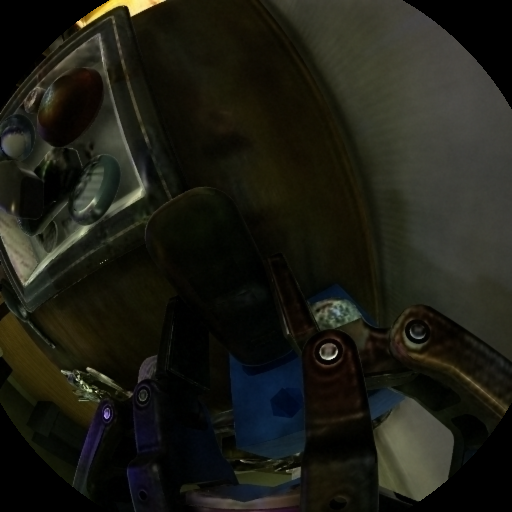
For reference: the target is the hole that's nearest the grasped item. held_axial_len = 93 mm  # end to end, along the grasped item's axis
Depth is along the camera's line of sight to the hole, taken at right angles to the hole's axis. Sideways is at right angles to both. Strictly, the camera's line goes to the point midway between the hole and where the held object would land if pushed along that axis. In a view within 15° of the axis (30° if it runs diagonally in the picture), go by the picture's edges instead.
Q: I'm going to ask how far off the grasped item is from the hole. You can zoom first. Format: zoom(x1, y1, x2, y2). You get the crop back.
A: zoom(80, 180, 380, 480)
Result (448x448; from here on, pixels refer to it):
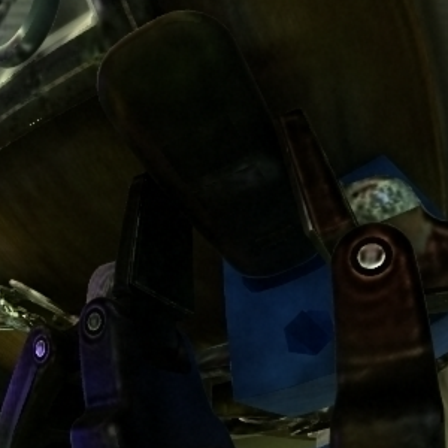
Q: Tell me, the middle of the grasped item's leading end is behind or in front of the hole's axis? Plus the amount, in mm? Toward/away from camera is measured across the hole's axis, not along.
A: 0.0 mm
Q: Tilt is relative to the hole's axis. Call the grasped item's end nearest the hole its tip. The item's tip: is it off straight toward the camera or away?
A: Away, by 6°.
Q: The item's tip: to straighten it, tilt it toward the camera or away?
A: Toward, by 6°.
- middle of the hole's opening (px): [288, 262]
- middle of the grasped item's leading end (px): [288, 261]
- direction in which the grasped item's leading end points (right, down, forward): [0.40, 0.79, 0.46]
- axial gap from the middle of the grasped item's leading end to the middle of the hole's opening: 0.9 mm
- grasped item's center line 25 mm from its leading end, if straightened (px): [257, 220]
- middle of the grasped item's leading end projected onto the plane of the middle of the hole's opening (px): [288, 262]
